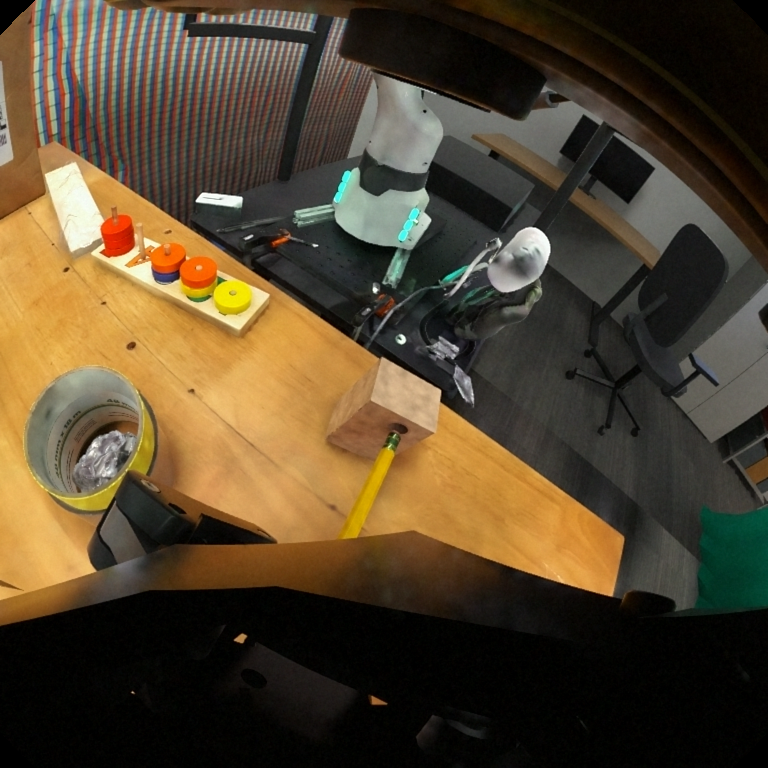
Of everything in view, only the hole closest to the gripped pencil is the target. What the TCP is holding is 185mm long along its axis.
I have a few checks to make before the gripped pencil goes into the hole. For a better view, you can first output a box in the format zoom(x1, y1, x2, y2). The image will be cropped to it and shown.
zoom(350, 390, 450, 490)
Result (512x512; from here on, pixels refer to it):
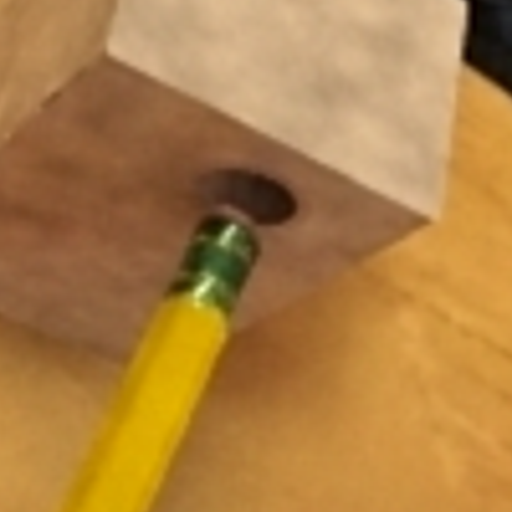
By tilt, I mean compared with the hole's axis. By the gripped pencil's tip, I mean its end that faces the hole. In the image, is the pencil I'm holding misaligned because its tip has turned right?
Yes
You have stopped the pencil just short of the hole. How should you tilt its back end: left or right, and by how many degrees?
Right, 10°
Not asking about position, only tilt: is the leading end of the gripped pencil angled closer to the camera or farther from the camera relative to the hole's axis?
farther
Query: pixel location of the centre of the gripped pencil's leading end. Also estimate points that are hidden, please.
(237, 220)
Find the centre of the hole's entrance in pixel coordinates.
(245, 198)
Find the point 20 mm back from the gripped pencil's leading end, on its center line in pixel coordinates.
(187, 327)
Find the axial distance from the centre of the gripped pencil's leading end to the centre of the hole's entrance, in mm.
1.1
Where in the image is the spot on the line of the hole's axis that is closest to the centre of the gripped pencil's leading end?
(243, 205)
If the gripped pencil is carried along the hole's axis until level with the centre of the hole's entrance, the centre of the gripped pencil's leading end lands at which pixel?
(239, 213)
